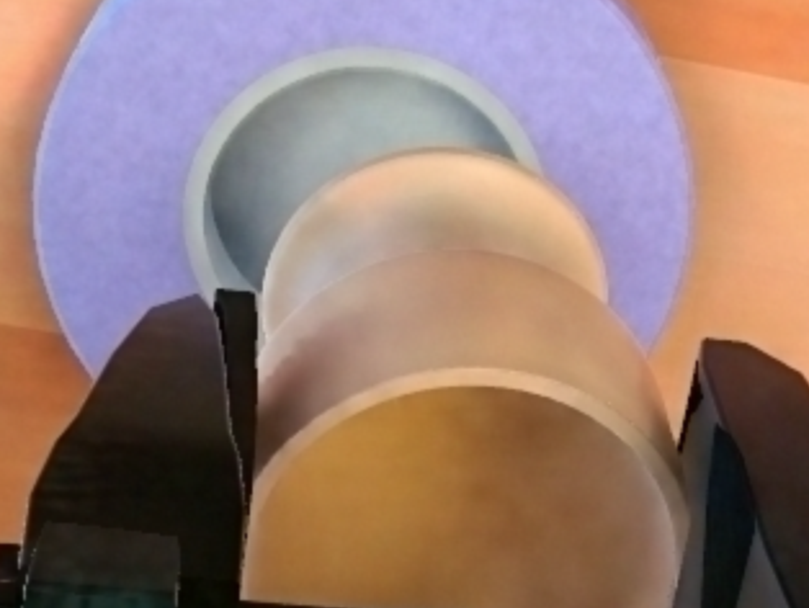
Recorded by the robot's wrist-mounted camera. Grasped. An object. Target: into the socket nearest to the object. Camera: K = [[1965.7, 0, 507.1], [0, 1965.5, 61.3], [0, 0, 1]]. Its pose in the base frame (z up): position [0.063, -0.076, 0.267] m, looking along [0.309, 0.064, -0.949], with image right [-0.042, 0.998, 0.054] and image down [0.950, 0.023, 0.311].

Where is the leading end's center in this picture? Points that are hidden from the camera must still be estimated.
(435, 302)
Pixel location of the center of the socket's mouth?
(366, 220)
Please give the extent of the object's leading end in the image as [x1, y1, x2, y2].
[262, 144, 605, 450]
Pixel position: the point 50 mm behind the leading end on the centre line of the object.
(459, 540)
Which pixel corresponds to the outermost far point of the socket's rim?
(368, 367)
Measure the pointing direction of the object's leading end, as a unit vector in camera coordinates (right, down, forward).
[-0.08, -0.37, 0.93]
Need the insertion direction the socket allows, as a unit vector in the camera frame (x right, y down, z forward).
[-0.05, -0.31, 0.95]
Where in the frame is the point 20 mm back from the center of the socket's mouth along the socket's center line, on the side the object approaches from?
(364, 281)
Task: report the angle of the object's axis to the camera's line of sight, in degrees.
28.6°
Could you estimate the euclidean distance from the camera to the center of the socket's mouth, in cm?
27.0 cm
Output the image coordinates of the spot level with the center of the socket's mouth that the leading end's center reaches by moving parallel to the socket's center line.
(431, 219)
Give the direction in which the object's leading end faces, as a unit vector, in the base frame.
[-0.06, -0.03, -1.00]
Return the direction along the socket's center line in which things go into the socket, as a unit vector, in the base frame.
[0.00, 0.00, -1.00]
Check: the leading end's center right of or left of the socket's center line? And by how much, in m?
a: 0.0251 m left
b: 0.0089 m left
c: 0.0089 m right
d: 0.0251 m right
c
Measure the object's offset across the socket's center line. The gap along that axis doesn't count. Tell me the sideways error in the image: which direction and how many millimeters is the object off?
Right, 8.9 mm
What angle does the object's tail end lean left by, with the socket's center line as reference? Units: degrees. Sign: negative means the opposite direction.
-1.7
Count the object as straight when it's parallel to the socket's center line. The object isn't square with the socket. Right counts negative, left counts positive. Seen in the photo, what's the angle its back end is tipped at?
-1.7°
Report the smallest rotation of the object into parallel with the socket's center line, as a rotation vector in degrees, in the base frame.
[2, -3, 0]
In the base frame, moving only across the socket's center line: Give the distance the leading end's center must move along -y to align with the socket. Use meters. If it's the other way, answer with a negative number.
0.0089
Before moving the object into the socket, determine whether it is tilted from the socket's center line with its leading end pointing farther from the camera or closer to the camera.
Closer
